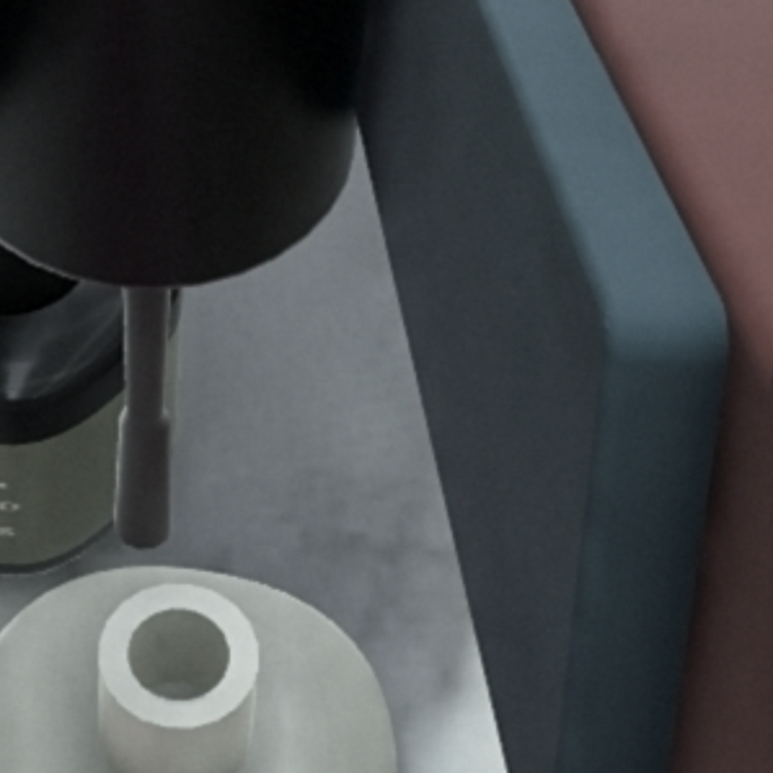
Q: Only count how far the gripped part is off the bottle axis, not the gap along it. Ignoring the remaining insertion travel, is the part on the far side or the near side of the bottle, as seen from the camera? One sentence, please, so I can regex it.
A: It is on the far side.

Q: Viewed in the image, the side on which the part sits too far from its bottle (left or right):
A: Left
